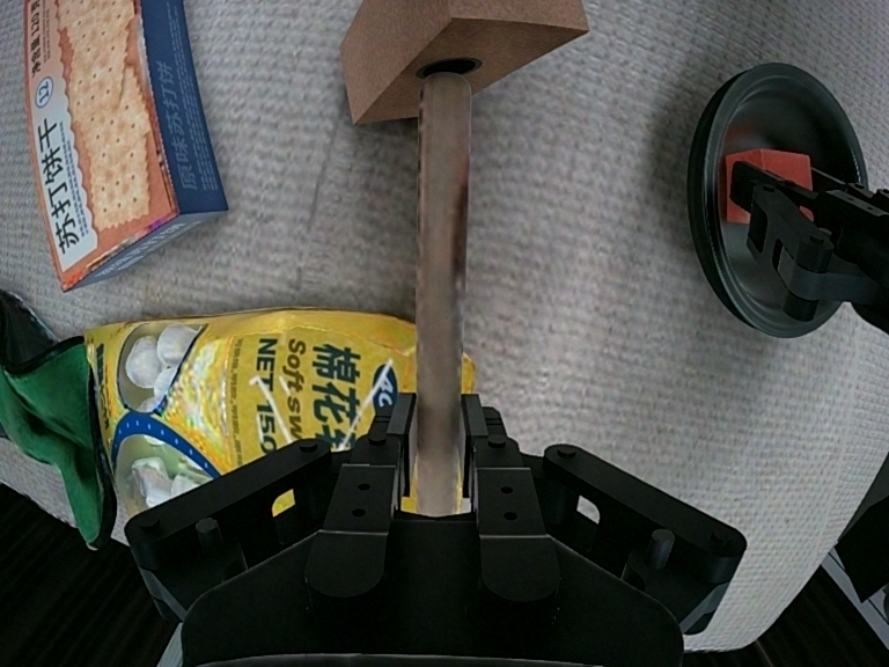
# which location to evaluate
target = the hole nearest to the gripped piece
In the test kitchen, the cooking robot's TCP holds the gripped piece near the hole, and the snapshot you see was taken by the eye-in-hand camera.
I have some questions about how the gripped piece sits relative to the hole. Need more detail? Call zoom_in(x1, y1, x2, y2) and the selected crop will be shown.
zoom_in(350, 0, 620, 270)
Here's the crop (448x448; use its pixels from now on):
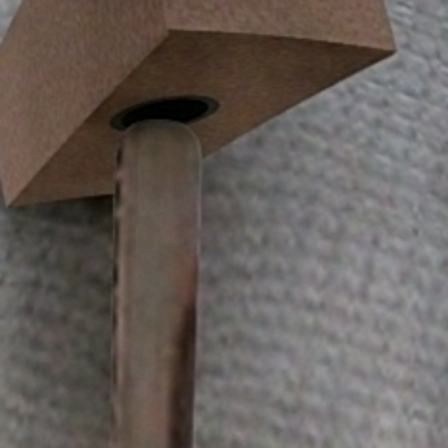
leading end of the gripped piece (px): (159, 128)
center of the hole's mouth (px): (164, 114)
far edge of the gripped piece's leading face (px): (161, 137)
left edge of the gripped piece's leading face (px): (124, 128)
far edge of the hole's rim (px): (166, 126)
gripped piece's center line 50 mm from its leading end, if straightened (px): (205, 370)
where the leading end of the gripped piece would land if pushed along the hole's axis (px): (156, 117)

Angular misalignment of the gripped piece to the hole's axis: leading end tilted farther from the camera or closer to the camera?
farther

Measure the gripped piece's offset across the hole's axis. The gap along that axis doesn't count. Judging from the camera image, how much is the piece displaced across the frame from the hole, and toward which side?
2 mm toward the left
